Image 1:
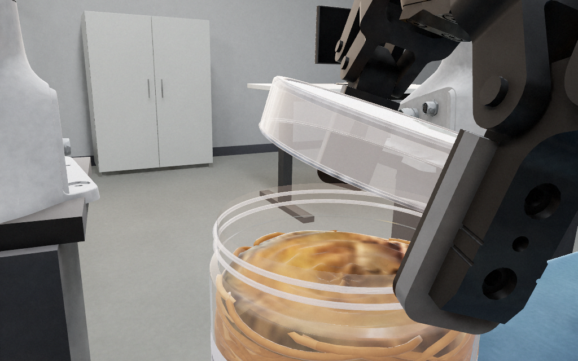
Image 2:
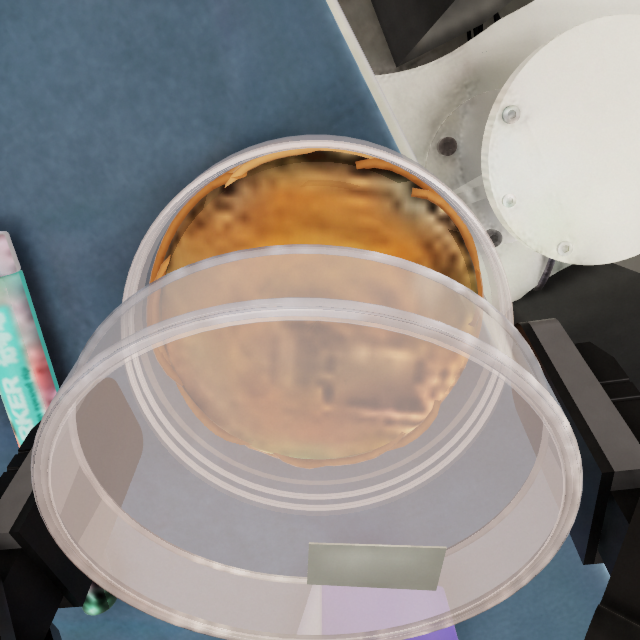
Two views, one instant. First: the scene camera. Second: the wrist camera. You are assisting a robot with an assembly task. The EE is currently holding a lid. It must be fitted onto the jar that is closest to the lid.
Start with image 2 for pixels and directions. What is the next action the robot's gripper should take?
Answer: Swing the lid's tail end 17 degrees nearer to the camera, pivoting on its leading end. Shift the lid 1 mm to the right and 13 mm nearer to the camera. Then guide it straight on.
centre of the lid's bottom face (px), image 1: [394, 168]
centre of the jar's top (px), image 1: [345, 224]
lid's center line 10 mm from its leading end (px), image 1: [407, 136]
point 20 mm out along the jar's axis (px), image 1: [348, 160]
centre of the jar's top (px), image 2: [317, 347]
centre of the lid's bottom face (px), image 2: [309, 453]
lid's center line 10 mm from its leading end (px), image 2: [307, 502]
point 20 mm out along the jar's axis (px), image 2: [316, 390]
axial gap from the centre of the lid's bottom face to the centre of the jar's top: 18 mm
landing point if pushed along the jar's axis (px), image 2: [311, 406]
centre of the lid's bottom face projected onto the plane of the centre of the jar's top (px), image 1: [389, 227]
